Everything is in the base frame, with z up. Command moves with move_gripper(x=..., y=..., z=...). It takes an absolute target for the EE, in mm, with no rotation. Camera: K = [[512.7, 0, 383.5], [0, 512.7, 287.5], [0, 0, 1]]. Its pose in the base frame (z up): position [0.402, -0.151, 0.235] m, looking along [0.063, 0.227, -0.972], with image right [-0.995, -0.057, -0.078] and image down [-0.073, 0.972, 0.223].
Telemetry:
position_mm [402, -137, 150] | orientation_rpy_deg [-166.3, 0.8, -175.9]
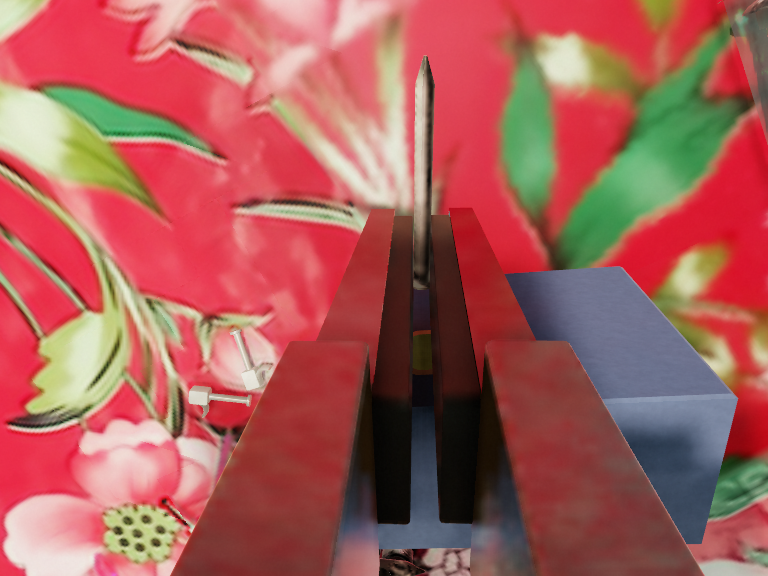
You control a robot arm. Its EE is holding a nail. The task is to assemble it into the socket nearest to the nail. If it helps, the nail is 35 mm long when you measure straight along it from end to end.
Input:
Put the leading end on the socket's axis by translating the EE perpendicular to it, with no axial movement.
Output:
move_gripper(x=401, y=-135, z=158)

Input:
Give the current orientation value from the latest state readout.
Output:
[-166.3, 0.8, -175.9]
